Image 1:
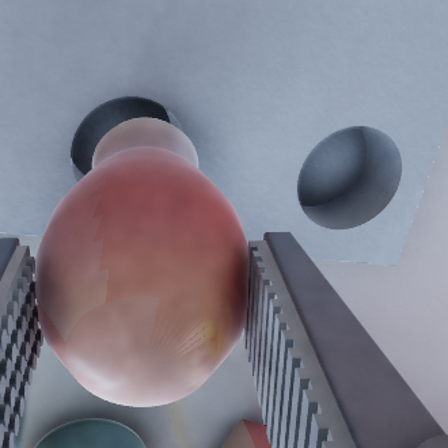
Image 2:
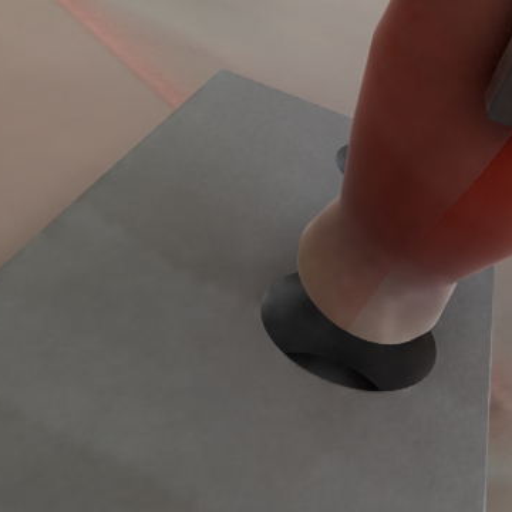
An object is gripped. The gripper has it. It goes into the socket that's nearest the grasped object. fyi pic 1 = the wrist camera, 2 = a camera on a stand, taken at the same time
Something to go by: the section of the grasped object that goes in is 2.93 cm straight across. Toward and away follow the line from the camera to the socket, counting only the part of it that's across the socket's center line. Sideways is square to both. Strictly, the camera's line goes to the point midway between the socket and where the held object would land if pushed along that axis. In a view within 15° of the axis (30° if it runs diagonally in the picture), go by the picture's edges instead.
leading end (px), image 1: (145, 163)
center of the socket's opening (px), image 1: (129, 155)
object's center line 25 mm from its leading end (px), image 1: (144, 212)
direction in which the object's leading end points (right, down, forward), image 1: [0.04, -0.57, 0.82]
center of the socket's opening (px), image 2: (350, 326)
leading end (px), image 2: (365, 283)
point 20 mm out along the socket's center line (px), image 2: (387, 232)
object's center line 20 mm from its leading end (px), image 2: (423, 205)
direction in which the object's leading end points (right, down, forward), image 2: [-0.50, 0.64, 0.58]
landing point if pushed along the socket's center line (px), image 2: (352, 315)
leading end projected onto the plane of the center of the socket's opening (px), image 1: (140, 155)
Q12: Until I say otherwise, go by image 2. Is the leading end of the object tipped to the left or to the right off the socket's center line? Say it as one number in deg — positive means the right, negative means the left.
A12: -12.1
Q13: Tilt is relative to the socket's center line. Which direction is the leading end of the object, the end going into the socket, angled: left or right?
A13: left
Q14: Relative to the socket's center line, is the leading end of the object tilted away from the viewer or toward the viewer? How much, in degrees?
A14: 7.8° away
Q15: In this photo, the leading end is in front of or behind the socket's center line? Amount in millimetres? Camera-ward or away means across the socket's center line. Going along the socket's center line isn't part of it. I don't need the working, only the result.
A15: 3.1 mm behind
